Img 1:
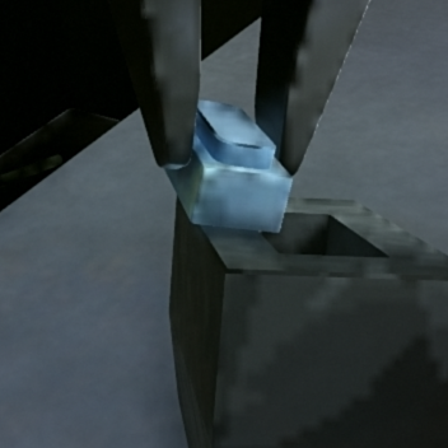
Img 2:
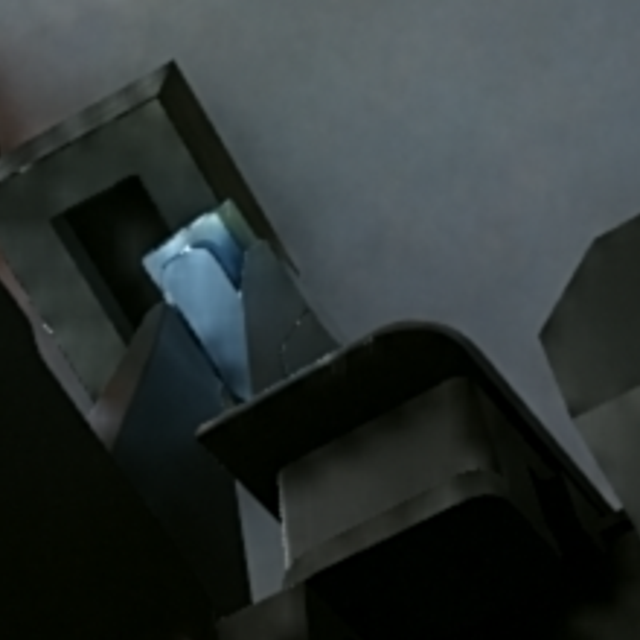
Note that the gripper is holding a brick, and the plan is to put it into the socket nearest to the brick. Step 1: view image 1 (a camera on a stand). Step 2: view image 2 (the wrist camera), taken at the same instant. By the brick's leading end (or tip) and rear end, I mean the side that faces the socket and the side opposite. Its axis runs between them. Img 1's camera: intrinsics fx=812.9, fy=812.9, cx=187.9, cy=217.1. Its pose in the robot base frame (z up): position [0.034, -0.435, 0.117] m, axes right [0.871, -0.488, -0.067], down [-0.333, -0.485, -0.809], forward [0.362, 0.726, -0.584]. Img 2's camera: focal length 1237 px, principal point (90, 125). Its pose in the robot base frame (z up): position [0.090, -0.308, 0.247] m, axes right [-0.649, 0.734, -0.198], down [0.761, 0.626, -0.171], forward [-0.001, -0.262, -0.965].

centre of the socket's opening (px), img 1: (307, 231)
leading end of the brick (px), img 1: (214, 193)
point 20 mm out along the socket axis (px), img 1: (318, 119)
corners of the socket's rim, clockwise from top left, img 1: (239, 210), (329, 214), (391, 257), (279, 253)
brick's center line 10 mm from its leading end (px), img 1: (226, 143)
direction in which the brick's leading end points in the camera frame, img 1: [-0.20, 0.91, 0.37]
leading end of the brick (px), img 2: (244, 299)
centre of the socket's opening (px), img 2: (140, 277)
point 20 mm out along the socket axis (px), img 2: (124, 324)
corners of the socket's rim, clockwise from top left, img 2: (47, 219), (136, 172), (232, 334), (144, 376)
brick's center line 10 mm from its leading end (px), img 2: (229, 316)
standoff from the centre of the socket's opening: 4.2 mm
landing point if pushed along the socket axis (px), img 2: (245, 290)
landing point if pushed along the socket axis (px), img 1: (213, 215)
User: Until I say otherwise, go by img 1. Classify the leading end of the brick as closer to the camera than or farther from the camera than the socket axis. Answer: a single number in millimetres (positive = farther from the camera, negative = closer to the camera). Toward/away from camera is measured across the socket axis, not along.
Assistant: 6.9
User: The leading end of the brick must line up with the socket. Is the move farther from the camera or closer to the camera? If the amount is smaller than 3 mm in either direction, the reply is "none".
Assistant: closer
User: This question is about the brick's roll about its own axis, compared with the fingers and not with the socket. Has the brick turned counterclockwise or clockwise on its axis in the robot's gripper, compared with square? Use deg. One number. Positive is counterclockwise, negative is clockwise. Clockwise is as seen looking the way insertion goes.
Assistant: 0
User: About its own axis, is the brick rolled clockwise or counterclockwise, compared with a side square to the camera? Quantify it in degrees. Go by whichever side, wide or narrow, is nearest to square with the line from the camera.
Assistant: counterclockwise, 18°
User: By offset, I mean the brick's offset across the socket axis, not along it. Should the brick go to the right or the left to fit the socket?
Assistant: It should go to the right.
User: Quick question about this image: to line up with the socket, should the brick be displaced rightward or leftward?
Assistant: It should be displaced rightward.
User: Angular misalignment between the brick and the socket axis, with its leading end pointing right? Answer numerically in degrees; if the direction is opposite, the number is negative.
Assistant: -9
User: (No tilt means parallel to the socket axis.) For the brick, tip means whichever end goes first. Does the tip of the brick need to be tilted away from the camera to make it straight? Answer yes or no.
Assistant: no
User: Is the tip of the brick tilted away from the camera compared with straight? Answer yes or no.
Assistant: yes
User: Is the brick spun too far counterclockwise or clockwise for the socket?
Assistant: Counterclockwise
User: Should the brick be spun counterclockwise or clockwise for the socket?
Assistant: Clockwise
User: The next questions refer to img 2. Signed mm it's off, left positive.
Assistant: -18.5 mm
